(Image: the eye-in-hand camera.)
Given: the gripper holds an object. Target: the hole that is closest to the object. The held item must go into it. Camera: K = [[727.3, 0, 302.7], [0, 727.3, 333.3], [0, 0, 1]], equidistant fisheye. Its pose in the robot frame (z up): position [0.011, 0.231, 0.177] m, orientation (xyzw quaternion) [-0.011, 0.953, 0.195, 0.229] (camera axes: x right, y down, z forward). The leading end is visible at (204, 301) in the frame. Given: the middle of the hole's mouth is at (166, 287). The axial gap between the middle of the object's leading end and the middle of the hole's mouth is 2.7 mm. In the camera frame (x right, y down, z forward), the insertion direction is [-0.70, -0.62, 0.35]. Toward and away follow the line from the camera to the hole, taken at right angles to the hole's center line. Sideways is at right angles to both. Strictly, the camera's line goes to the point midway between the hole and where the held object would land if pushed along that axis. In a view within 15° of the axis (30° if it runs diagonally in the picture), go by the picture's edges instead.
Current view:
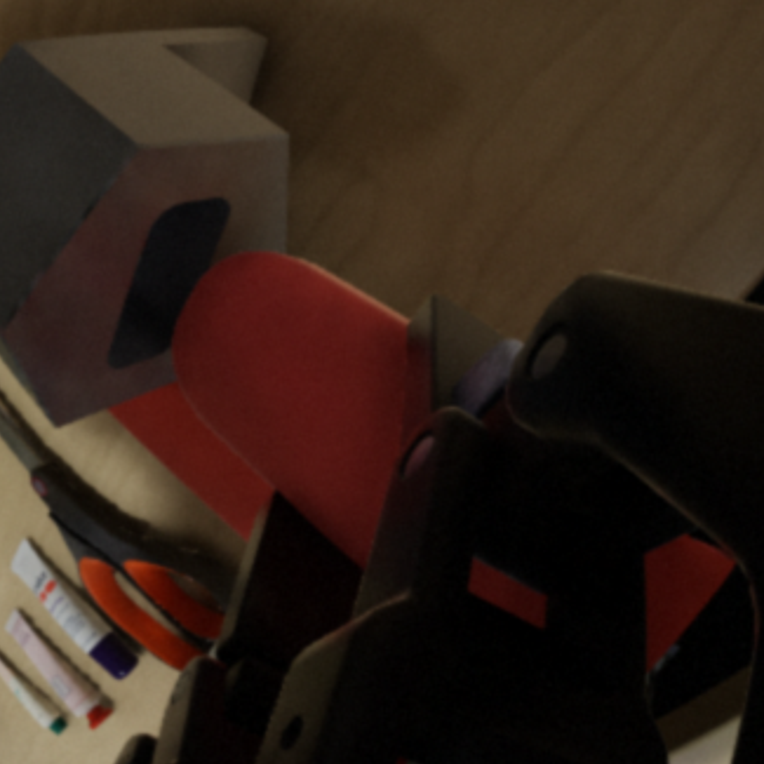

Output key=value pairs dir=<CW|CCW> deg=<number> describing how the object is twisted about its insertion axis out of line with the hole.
dir=CW deg=20

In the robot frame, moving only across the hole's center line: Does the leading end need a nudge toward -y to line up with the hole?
yes

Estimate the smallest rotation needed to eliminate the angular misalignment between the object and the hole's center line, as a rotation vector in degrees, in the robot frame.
[0, 2, -6]

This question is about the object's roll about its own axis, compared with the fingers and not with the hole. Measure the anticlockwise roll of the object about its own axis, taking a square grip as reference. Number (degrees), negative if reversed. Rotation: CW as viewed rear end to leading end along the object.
-11

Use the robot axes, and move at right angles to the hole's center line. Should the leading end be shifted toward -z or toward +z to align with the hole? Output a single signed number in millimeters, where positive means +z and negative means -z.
+9.4

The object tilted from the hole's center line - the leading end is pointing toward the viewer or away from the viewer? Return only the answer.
away

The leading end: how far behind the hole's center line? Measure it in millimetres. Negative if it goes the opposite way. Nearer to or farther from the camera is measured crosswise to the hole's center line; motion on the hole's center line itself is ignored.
+10.0

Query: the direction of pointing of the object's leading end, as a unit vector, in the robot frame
[0.89, -0.40, -0.19]
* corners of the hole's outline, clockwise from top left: (156, 206), (238, 194), (175, 349), (101, 375)
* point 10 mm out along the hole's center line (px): (200, 319)
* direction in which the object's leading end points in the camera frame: [-0.74, -0.54, 0.39]
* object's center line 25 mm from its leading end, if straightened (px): (291, 383)
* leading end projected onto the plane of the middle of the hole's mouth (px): (196, 293)
